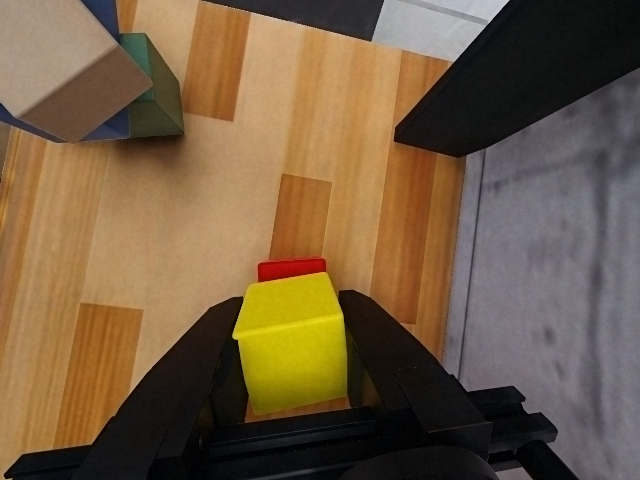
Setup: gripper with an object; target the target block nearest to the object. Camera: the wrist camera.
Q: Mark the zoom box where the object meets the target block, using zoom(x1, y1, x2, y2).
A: zoom(240, 220, 400, 380)
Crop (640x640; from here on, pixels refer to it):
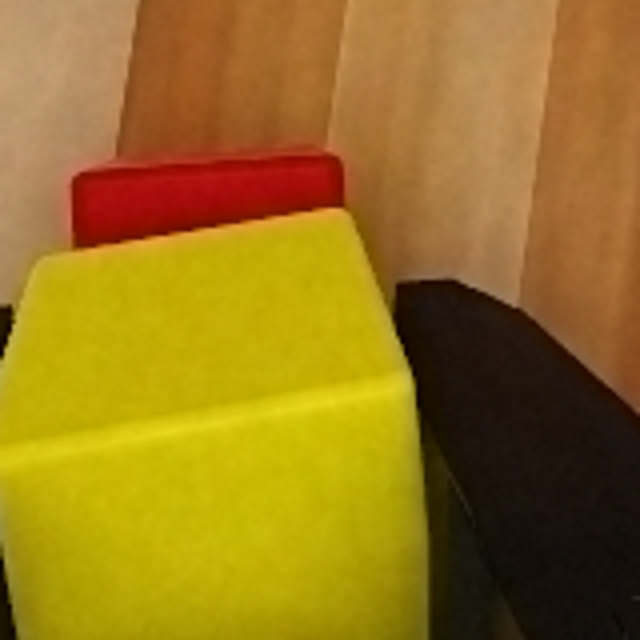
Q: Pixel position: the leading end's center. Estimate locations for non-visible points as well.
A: (216, 359)
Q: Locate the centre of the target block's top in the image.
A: (215, 298)
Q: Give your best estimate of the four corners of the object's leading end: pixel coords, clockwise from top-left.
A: (33, 253), (347, 200), (377, 452), (93, 507)
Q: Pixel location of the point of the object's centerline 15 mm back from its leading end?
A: (221, 459)
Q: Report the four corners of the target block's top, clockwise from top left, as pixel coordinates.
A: (67, 173), (343, 153), (361, 421), (83, 450)
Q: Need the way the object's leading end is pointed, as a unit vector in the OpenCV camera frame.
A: [-0.13, -0.28, 0.95]
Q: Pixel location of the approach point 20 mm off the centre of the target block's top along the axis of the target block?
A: (213, 345)
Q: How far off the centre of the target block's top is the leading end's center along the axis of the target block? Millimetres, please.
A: Unclear from nearly end-on: probably 2 to 13 mm. A look from the side would help.
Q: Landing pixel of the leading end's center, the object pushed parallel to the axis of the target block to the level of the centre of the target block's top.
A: (217, 340)
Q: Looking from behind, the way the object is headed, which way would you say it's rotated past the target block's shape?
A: Counterclockwise.
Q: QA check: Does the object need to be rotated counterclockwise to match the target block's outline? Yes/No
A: No
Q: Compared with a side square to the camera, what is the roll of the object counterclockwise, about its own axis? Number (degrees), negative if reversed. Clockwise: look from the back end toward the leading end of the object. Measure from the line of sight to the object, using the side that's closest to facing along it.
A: 6
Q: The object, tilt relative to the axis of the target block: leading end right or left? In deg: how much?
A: 2 degrees left
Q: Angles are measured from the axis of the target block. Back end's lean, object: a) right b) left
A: a
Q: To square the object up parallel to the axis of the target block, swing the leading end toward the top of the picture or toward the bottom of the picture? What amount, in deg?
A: 18 degrees down
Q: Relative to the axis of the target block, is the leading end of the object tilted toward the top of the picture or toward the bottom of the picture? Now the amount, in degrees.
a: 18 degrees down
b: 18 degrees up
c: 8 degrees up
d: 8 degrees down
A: b
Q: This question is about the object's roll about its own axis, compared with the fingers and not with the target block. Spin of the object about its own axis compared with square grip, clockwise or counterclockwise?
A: counterclockwise
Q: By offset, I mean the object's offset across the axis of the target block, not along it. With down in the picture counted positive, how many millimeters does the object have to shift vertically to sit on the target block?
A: -4.4 mm
